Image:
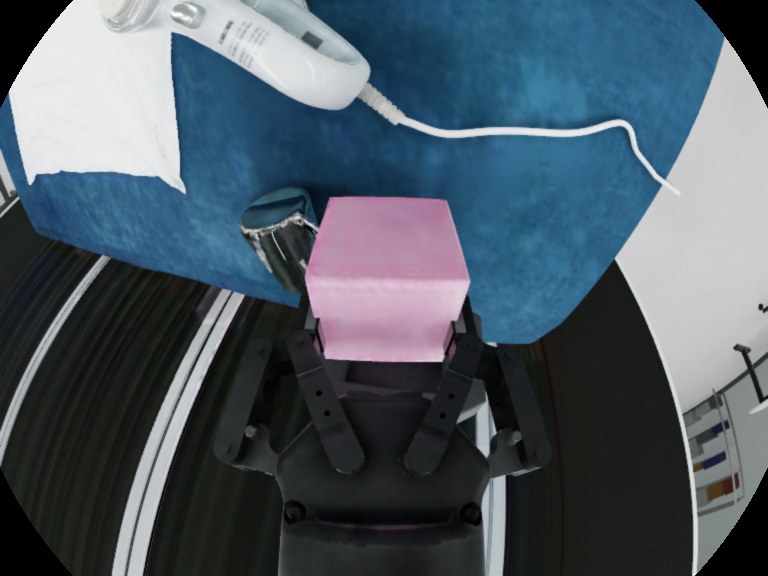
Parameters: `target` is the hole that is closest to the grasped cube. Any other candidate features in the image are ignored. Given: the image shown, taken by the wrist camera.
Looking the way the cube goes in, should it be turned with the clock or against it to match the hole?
With it
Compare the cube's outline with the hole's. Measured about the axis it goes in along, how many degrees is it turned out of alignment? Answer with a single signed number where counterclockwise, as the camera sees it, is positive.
+7 degrees
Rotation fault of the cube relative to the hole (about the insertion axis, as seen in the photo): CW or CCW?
CCW
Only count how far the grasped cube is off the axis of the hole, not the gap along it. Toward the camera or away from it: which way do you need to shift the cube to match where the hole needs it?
Toward
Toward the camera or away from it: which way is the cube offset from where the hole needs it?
Away
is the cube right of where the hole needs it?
no
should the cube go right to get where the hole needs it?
yes
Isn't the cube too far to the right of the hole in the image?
No
